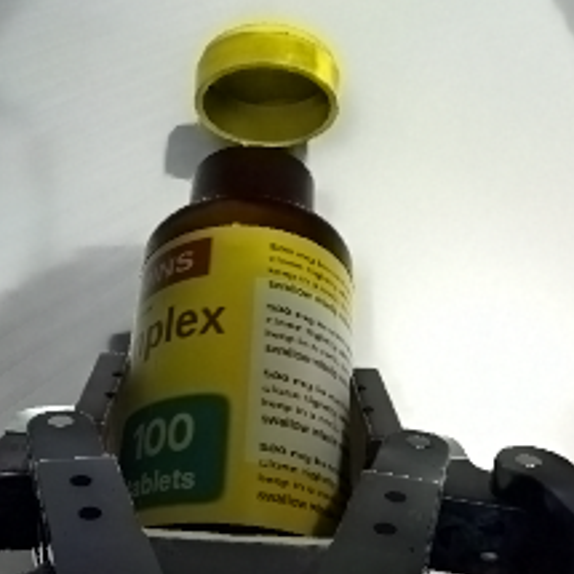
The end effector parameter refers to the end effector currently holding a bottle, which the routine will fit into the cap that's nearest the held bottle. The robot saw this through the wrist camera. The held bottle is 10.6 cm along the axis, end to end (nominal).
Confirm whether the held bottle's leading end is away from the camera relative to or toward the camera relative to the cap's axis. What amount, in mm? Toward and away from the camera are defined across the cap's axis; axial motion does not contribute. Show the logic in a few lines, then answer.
Leading end at [253, 187], cap at [266, 107]
Gap along the axis ≈ 29.0 mm
Pushed straight in, it lands at [258, 96]
Its miss has a component of 9.8 px toward the camera
Scale that way ≈ 2.15 px/mm
Offset = 9.8 / 2.15 = 4.6 mm
Final answer: 4.6 mm toward

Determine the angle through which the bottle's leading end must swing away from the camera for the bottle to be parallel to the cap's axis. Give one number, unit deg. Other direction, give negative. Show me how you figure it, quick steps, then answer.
If it were straight, the bottle would be seen about 59° from end-on
It's seen about 48° from end-on
Its back end leans 59 - 48 = 11° toward the camera, so its leading end points away from the camera
Final answer: -11
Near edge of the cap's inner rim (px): [268, 67]
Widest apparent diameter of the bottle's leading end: 123 px
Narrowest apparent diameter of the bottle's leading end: 81 px
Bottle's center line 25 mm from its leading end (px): [247, 265]
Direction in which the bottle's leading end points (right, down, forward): [0.06, -0.89, 0.46]
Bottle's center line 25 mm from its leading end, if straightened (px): [247, 276]
